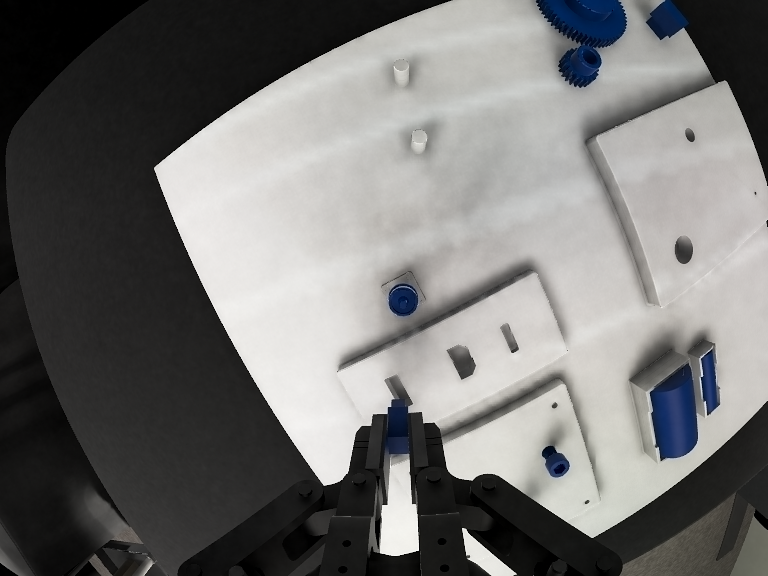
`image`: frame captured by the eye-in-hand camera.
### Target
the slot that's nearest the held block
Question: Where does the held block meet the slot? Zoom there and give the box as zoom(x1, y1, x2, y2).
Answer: zoom(330, 350, 470, 490)
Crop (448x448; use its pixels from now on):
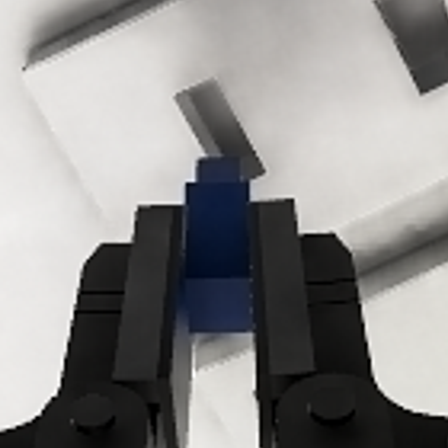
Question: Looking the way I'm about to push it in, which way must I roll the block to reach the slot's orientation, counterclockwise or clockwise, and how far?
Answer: Counterclockwise, 25°.
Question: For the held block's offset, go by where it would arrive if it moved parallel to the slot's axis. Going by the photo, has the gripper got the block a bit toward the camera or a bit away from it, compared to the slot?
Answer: A bit away from the camera, 6.0 mm.
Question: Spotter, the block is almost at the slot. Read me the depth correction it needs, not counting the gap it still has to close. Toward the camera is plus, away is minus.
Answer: +6.0 mm
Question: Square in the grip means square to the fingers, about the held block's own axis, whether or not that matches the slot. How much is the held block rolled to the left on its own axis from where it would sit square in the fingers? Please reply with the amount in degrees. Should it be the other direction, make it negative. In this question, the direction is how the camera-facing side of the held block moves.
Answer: -1
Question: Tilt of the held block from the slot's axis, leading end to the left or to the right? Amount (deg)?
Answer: 1° left
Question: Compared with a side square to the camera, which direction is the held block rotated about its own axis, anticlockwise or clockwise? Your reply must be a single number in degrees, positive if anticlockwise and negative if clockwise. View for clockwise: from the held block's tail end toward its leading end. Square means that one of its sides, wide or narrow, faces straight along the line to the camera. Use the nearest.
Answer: 3
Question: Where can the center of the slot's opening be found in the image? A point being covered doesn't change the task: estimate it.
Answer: (220, 135)
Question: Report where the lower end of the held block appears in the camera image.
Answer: (220, 207)
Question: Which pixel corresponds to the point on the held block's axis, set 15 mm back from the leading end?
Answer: (220, 261)
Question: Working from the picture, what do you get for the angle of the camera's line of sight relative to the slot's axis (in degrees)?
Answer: 24
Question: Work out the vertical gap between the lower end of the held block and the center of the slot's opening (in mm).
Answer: 14.6
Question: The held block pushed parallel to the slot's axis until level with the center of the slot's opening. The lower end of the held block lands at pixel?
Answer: (222, 167)
